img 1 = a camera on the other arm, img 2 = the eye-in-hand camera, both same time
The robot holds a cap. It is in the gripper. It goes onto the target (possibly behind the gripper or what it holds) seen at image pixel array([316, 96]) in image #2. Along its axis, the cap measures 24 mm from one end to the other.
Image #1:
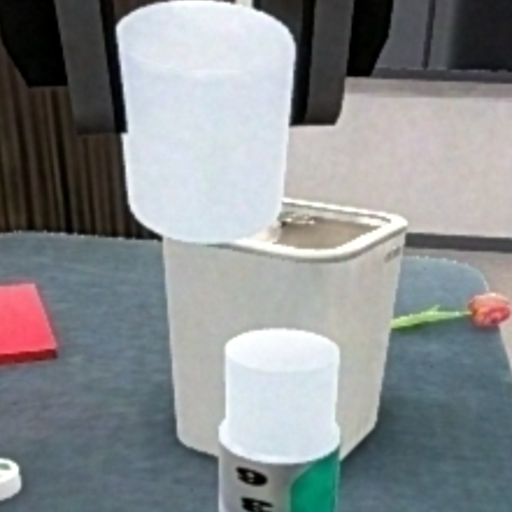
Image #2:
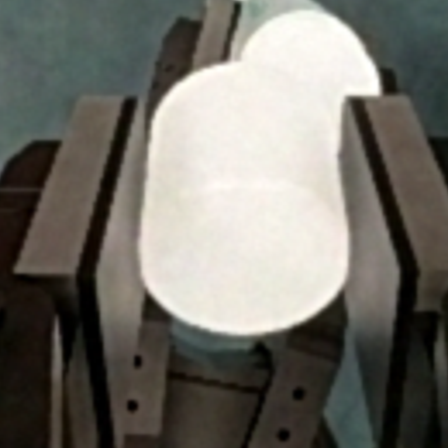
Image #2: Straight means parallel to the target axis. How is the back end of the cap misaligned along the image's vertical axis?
Tilted down

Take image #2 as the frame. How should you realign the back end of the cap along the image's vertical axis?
Tilt it up

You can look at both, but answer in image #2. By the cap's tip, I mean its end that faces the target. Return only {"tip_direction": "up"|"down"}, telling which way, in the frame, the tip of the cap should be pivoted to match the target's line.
{"tip_direction": "down"}

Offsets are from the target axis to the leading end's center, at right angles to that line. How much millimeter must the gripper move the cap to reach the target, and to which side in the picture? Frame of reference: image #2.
13 mm to the right

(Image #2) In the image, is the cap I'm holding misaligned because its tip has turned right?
Yes
